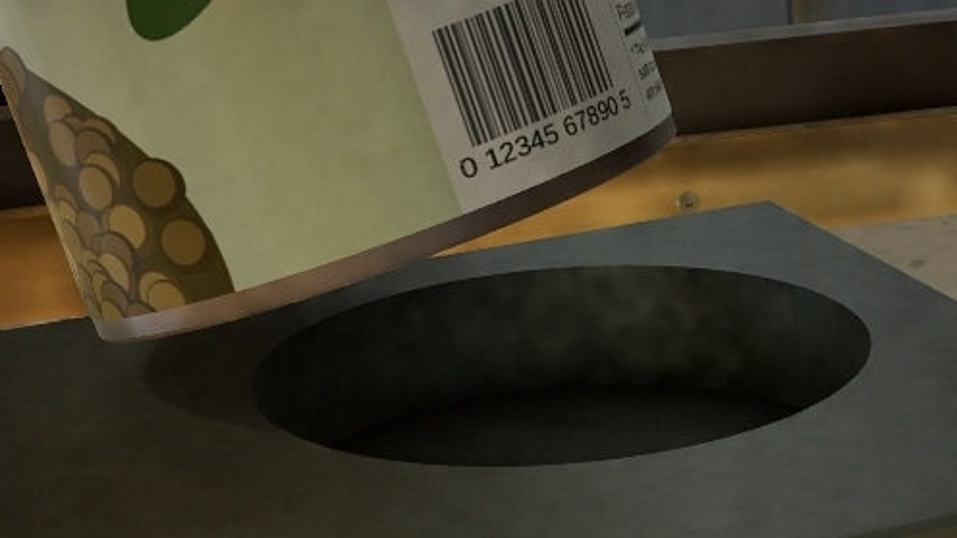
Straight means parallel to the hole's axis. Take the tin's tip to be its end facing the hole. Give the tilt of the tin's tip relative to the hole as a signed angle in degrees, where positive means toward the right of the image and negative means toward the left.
+15°

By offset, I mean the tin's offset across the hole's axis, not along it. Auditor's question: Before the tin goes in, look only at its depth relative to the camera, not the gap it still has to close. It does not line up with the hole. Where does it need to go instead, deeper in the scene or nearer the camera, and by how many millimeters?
Nearer the camera, 7.3 mm

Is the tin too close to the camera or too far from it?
Too far

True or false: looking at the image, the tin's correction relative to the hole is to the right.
True

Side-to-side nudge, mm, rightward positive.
19.4 mm

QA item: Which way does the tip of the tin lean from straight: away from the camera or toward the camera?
The tip leans 9° toward the camera.
